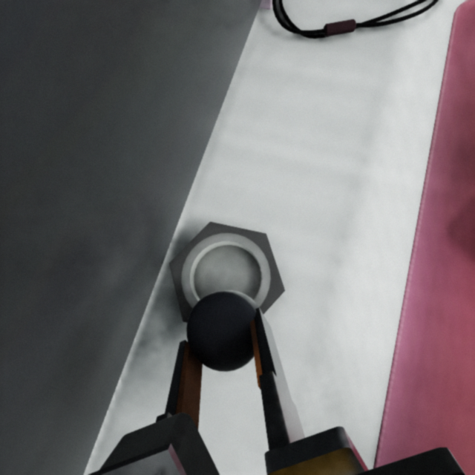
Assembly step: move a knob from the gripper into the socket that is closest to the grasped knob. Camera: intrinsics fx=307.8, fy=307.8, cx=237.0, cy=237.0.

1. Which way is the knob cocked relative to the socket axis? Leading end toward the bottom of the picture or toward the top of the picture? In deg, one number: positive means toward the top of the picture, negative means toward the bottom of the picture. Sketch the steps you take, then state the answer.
Leading end at [230, 326]
20 mm back along its center line: [220, 332]
If it were straight, that would be at [226, 328]
The difference has a component of 3.7 px toward the bottom of the picture
At about 1.91 px/mm, that's 3.7 / 1.91 = 1.9 mm
Its tail end leans asin(1.9 / 20) = 5° that way, so its leading end points toward the top of the picture
So: 5

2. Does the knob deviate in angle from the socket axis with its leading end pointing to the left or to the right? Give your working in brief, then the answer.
Leading end at [230, 326]
20 mm back along its center line: [220, 332]
If it were straight, that would be at [226, 328]
The difference has a component of 5.8 px to the left
At about 1.82 px/mm, that's 5.8 / 1.82 = 3.2 mm
Its tail end leans asin(3.2 / 20) = 9° that way, so its leading end points to the right
So: Right

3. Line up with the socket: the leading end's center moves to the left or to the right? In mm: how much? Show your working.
Leading end at [230, 326], socket at [225, 276]
Gap along the axis ≈ 17.4 mm
Pushed straight in, it lands at [233, 325]
Its miss has a component of 7.9 px to the right
Scale that way ≈ 1.47 px/mm
Offset = 7.9 / 1.47 = 5.4 mm
So: Left, 5.4 mm

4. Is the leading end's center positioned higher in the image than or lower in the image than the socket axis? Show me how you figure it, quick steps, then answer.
Leading end at [230, 326], socket at [225, 276]
Gap along the axis ≈ 17.4 mm
Pushed straight in, it lands at [233, 325]
Its miss has a component of 49.1 px toward the bottom of the picture
Scale that way ≈ 1.51 px/mm
Offset = 49.1 / 1.51 = 32.5 mm
So: Lower

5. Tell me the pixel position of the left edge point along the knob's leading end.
[196, 325]

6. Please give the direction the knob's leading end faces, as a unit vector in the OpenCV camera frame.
[0.24, 0.13, 0.96]

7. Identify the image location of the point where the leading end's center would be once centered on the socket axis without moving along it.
[222, 273]

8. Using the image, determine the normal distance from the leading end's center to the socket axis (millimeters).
33.0 mm
